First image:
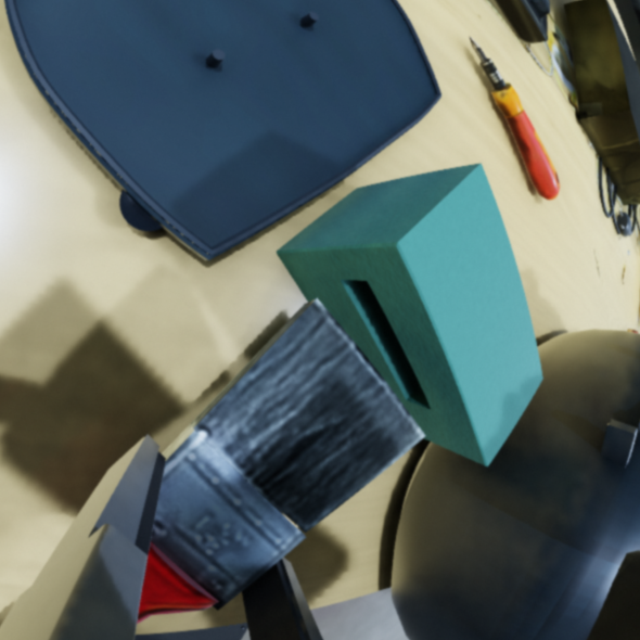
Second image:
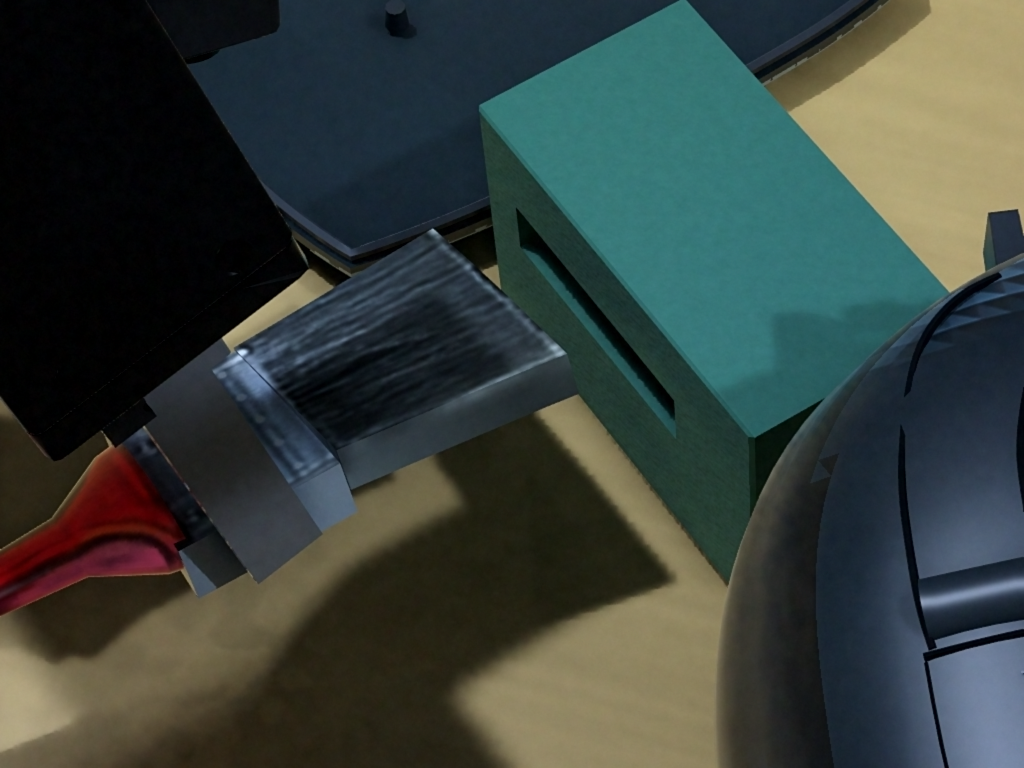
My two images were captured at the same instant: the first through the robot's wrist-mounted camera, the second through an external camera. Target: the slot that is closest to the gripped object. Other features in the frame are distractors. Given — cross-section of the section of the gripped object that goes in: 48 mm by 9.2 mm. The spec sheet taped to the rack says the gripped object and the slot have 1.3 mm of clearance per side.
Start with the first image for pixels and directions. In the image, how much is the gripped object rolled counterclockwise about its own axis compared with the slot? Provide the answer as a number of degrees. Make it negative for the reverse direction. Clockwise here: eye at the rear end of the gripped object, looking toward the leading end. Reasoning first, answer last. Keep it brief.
Across its leading end, its midline runs from (311, 299) to (416, 433)
Matched to the slot, that would run from (326, 298) to (400, 427)
So it's rolled about 18° counterclockwise
So: 18
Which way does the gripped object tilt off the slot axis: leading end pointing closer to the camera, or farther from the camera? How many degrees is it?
1° closer
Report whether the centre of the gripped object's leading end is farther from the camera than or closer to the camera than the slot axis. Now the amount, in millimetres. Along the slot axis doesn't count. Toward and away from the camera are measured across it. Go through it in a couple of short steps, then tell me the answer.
The first image: leading end at (369, 370), slot at (390, 349)
The second image: leading end at (505, 307), slot at (594, 320)
Let g be the gap along the axis, d the offset away from the first image's camera, and s the offset to the right in the first image
s ≈ -0.4 mm
In the first image it looks 8.0 mm out along the axis: 0.9 g + 0.44 d = 8.0
In the second image it looks -9.3 mm across the axis (down is positive): 0.95 d + 0.32 s = -9.3
Solving: g = 13.6 mm, d = -9.7 mm
So: 9.7 mm closer
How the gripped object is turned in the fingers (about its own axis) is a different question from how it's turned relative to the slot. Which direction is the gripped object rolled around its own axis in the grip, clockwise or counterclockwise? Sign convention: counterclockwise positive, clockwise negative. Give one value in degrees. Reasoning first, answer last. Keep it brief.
Across its leading end, its midline runs from (311, 299) to (416, 433)
Square in the fingers, that would run from (314, 298) to (413, 432)
So it's rolled about 4° counterclockwise
So: 4
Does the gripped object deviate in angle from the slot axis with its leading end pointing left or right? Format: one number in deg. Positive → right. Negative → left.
1
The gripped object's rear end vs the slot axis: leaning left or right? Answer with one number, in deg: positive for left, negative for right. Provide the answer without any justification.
1
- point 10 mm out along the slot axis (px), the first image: (369, 372)
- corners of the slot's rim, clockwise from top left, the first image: (339, 279), (367, 280), (431, 410), (406, 400)
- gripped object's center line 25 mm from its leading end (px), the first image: (302, 438)
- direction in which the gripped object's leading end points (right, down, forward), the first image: [0.72, -0.66, 0.23]
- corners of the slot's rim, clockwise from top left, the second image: (515, 205), (674, 399), (676, 439), (520, 246)
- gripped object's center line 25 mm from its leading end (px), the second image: (381, 377)
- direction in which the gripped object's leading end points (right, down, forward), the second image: [0.85, -0.48, 0.24]
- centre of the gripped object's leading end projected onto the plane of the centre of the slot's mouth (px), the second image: (572, 271)
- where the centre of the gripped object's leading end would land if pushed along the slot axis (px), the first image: (399, 337)
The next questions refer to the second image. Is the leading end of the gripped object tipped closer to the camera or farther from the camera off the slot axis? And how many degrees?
1° closer
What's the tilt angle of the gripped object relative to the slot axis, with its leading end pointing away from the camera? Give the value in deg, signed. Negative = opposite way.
-1
